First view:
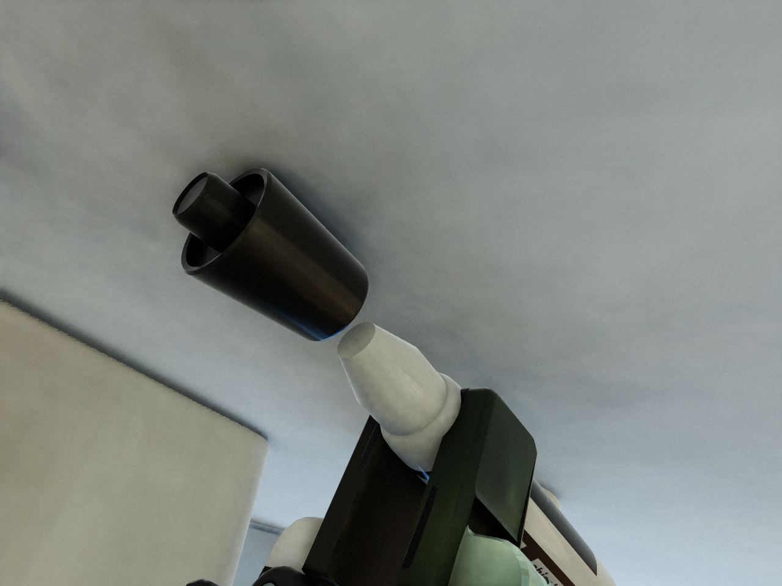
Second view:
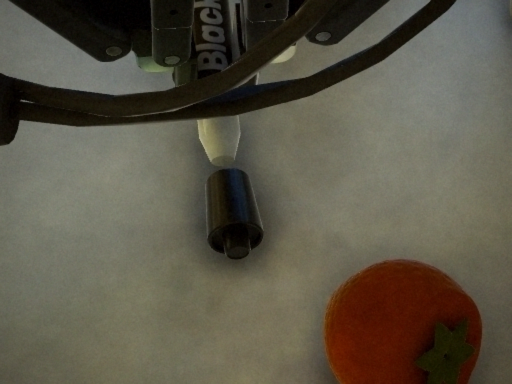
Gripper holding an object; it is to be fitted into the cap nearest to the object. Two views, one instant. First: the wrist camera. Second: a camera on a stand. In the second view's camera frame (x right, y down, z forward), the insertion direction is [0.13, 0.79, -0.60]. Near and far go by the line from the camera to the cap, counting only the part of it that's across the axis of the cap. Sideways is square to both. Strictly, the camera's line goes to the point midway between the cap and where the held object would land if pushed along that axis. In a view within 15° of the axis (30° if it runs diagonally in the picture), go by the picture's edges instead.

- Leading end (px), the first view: (355, 339)
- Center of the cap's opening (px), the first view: (334, 301)
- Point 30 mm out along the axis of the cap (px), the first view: (433, 376)
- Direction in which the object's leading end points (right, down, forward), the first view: [-0.54, -0.68, -0.49]
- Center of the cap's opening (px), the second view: (227, 182)
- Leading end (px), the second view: (222, 160)
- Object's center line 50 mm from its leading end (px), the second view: (208, 39)
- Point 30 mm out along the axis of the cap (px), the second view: (218, 117)
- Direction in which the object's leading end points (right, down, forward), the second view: [0.12, 0.90, -0.42]
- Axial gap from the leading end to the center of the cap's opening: 6.1 mm
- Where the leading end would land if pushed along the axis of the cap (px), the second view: (224, 174)
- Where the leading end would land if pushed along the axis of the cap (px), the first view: (331, 322)
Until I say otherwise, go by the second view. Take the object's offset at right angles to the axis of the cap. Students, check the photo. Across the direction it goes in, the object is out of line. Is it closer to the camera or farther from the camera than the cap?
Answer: Closer
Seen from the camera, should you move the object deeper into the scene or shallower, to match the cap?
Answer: Deeper
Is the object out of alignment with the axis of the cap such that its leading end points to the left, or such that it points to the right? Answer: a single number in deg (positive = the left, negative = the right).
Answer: 1.5
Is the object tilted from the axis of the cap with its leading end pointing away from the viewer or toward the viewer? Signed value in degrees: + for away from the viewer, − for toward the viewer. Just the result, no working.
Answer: 12.1
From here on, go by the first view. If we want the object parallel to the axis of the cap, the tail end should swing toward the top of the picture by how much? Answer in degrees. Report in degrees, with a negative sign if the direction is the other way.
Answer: 10.6
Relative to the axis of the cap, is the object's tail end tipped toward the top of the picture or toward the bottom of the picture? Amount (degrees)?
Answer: Down, 10.6°
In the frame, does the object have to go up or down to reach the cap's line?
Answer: It has to go up in the frame.
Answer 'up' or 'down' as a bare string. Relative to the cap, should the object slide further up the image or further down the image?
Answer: up
